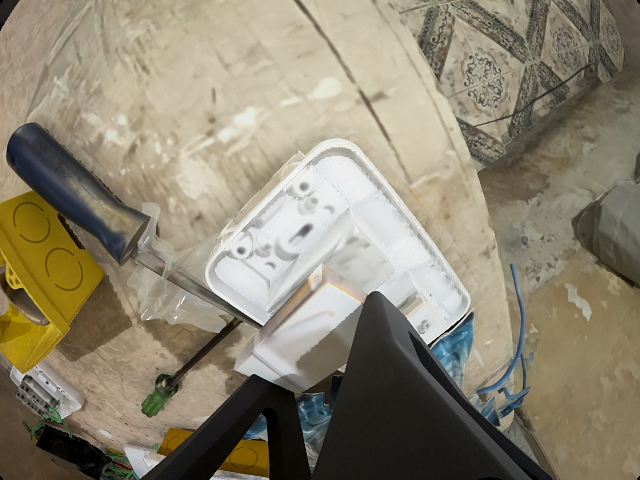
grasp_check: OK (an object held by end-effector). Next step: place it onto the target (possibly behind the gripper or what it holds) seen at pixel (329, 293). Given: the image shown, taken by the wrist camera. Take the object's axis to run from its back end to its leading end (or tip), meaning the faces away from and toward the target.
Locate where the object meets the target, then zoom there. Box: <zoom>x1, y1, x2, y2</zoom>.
<zoom>120, 150, 410, 440</zoom>
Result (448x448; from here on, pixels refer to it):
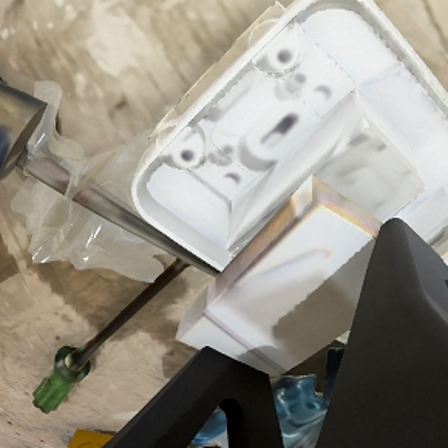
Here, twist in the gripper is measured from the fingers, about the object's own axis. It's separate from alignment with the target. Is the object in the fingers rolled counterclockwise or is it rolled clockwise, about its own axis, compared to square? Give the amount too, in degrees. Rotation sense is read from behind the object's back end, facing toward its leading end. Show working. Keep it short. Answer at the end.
Across its leading end, its midline runs from (235, 255) to (344, 314)
Square in the fingers, that would run from (240, 250) to (338, 318)
So it's rolled about 7° counterclockwise
Answer: counterclockwise, 7 degrees
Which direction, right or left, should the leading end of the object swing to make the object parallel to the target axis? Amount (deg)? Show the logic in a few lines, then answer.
Leading end at (292, 287)
10 mm back along its center line: (291, 325)
If it were straight, that would be at (297, 325)
The difference has a component of 5.6 px left
At about 5.43 px/mm, that's 5.6 / 5.43 = 1.0 mm
Its back end leans asin(1.0 / 10) = 6° that way, so its leading end points right
Answer: left, 6 degrees
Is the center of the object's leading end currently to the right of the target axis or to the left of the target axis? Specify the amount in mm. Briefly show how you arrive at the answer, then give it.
Leading end at (292, 287), target at (324, 221)
Gap along the axis ≈ 18.3 mm
Pushed straight on, it lands at (286, 232)
Its miss has a component of 38.8 px left
Scale that way ≈ 4.26 px/mm
Offset = 38.8 / 4.26 = 9.1 mm
Answer: left, 9.1 mm
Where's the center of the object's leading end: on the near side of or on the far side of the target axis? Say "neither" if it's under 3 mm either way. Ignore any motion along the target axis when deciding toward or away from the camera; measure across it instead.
neither
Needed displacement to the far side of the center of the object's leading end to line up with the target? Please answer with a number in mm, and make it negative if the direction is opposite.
-1.3
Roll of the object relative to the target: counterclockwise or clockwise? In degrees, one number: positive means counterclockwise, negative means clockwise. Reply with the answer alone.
8
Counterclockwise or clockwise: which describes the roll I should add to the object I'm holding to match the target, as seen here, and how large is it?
Clockwise, 8°.
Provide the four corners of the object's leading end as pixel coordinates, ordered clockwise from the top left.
(311, 174), (423, 250), (280, 360), (179, 312)
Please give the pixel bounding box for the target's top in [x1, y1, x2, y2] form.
[221, 125, 428, 295]
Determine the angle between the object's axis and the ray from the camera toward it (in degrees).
46 degrees
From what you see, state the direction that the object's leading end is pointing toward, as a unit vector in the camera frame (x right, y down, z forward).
[-0.01, -0.44, 0.90]
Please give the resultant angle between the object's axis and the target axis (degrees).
6 degrees
